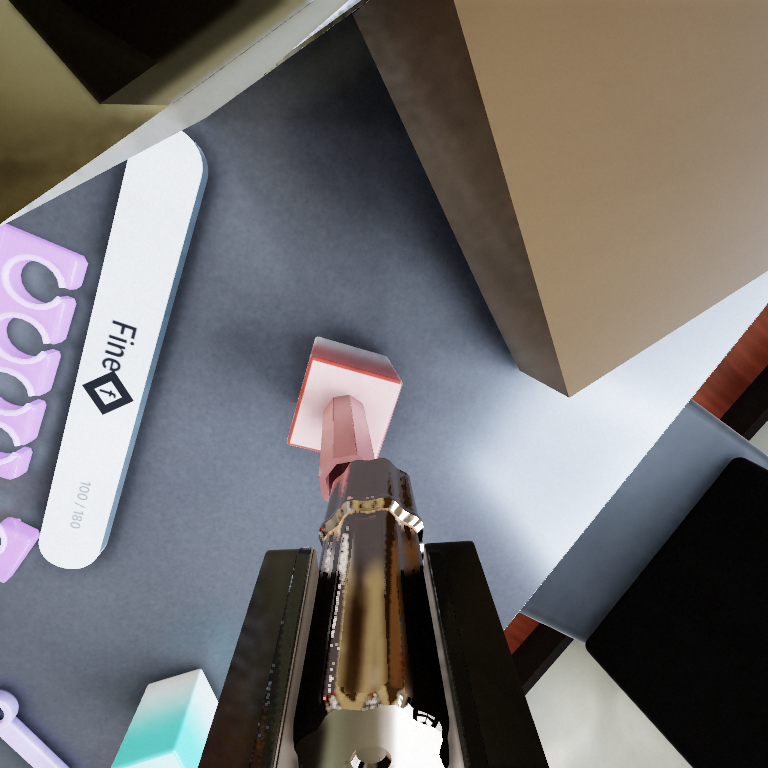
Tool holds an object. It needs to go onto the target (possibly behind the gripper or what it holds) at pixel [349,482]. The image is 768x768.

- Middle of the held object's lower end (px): (372,493)
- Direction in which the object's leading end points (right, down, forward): [-0.02, -0.29, 0.96]
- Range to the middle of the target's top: 9.3 cm
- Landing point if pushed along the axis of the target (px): (370,482)
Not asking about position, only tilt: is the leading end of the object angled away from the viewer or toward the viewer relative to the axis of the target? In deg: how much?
Toward, 1°
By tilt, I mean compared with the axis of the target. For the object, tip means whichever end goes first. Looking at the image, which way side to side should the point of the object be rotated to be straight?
Left
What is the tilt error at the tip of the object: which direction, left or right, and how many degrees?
Right, 5°
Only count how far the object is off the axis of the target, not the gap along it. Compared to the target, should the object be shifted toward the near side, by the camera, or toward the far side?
Toward the near side, 0.7 mm.
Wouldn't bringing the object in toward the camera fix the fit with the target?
Yes
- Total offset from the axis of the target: 0.0046 m
